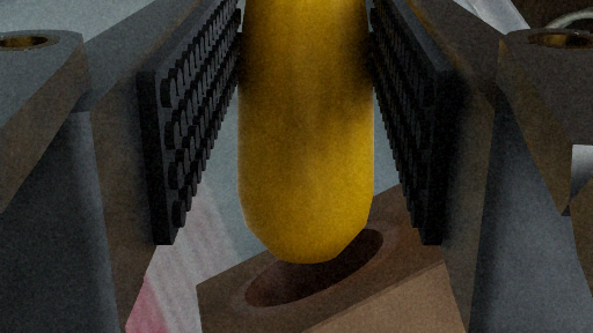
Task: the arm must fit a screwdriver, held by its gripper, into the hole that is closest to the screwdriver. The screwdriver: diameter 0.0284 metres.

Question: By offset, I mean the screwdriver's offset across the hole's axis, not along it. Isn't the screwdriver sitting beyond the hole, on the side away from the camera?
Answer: No
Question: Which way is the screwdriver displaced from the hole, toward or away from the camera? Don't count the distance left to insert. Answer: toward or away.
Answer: toward
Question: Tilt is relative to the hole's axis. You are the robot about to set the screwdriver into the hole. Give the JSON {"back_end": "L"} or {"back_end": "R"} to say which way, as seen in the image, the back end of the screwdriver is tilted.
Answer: {"back_end": "R"}
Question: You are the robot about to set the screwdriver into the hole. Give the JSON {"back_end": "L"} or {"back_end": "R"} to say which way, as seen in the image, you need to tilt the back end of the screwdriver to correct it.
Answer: {"back_end": "L"}
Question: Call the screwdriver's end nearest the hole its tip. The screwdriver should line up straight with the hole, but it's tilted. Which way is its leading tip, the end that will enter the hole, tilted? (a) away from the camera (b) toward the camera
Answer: a
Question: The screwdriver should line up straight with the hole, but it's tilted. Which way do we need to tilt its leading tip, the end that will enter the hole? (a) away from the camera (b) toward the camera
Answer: b
